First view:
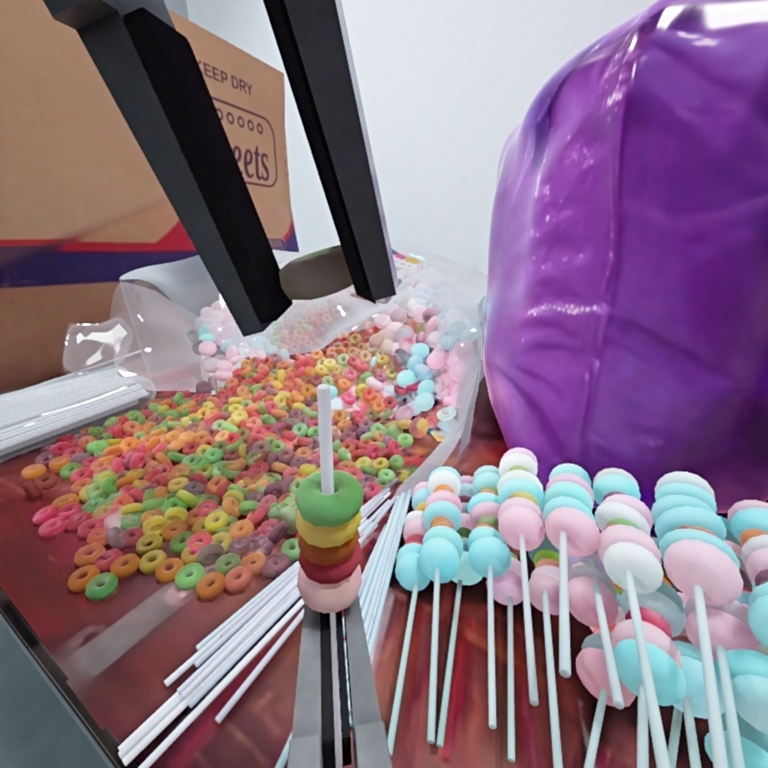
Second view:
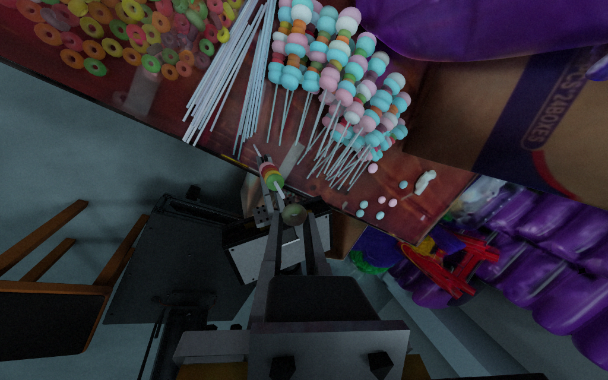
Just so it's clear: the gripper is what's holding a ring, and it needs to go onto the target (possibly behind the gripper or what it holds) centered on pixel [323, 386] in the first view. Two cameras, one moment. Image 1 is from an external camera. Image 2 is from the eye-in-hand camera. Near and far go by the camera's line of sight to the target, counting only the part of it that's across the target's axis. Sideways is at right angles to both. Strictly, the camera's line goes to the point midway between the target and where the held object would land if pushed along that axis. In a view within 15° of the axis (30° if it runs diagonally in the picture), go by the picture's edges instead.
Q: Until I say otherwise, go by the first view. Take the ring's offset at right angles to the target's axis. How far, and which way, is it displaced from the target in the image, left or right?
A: 2.2 mm right
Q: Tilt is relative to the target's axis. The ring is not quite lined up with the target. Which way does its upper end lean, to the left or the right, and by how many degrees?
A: To the left, 17°
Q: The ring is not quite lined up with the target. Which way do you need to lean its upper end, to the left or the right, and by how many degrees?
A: To the right, 17°
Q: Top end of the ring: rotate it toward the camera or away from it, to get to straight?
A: Away
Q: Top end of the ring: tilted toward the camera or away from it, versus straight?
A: Toward
